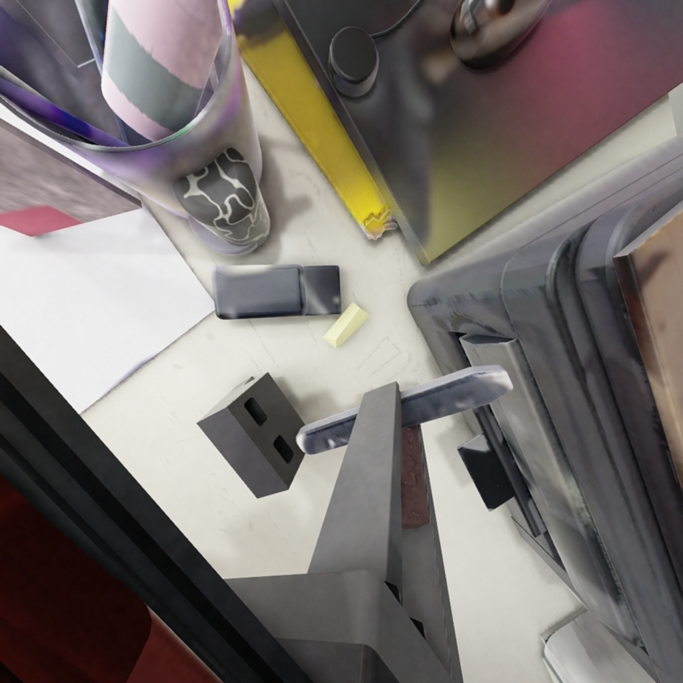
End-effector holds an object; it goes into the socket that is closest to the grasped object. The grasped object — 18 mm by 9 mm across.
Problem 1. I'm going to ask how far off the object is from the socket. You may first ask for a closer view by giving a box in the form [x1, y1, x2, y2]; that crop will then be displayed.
[230, 380, 360, 510]
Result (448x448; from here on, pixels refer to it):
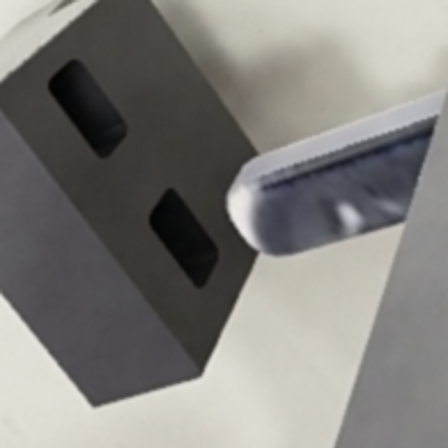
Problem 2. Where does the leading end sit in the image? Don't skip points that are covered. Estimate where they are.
(244, 215)
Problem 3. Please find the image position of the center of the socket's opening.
(185, 237)
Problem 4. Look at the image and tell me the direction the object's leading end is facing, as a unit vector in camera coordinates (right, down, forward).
[-0.83, 0.41, 0.37]
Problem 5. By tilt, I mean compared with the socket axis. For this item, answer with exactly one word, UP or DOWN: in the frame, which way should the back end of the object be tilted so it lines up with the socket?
UP
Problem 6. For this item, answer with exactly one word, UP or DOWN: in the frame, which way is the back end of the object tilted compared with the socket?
DOWN
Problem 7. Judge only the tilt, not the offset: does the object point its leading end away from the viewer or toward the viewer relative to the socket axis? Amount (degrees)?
away, 0.6°
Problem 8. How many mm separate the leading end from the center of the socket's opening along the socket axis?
18.4 mm
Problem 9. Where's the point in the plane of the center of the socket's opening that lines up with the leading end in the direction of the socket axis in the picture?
(174, 241)
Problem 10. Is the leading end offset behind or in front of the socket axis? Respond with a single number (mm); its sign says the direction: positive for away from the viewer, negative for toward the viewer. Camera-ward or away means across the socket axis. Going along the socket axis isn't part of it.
-3.2
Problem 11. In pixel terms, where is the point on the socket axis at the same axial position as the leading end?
(254, 211)
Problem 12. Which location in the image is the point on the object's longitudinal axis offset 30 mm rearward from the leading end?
(372, 173)
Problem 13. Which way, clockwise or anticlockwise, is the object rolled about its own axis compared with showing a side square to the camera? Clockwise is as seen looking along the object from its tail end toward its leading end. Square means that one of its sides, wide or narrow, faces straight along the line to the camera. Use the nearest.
anticlockwise
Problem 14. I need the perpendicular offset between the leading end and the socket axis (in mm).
3.2 mm
